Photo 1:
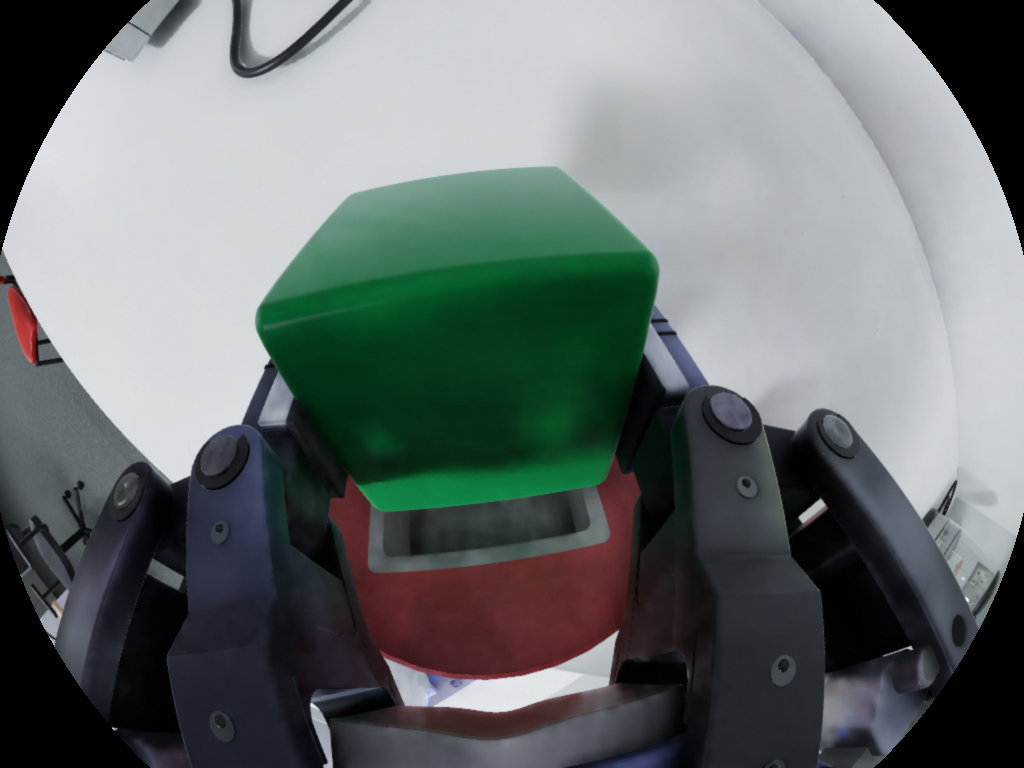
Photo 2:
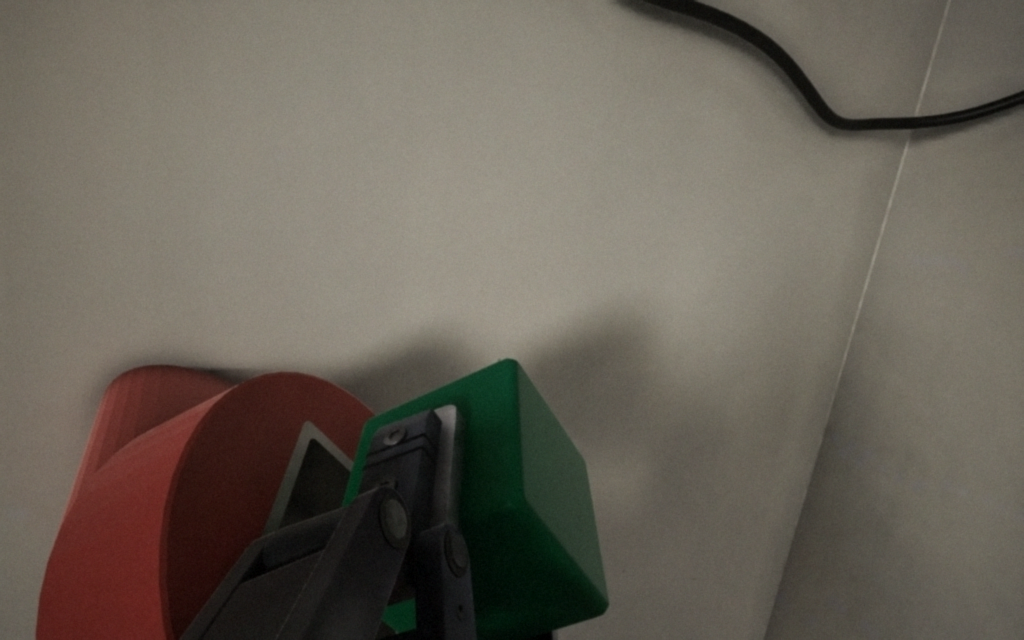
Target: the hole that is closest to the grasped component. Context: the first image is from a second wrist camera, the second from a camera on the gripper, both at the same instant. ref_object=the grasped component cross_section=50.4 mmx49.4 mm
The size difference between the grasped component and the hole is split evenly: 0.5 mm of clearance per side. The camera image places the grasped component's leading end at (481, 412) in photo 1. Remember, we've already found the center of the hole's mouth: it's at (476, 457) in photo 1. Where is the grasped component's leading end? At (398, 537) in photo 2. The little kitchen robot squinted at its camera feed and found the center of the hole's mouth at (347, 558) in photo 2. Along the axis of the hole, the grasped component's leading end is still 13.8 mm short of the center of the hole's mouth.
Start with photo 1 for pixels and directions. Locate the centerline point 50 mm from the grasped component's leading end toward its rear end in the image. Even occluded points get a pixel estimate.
(449, 207)
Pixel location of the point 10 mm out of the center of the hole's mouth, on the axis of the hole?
(470, 435)
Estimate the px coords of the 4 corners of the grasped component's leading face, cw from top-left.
(395, 358), (558, 337), (608, 486), (376, 515)
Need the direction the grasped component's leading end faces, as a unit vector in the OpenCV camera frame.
[0.05, 0.70, 0.71]
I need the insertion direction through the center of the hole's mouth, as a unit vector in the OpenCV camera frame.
[0.06, 0.70, 0.71]
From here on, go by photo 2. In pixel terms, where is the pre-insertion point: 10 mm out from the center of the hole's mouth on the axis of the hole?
(377, 546)
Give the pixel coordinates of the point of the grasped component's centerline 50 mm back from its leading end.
(559, 476)
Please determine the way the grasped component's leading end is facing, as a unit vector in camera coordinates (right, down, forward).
[-0.88, 0.41, 0.24]
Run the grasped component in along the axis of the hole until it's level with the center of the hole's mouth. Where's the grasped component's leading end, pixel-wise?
(357, 552)
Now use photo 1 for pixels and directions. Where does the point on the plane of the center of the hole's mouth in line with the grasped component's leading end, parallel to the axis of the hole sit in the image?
(488, 444)
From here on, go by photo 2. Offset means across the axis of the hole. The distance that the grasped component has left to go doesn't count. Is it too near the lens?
No
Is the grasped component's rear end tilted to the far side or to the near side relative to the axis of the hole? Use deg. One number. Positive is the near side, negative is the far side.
0
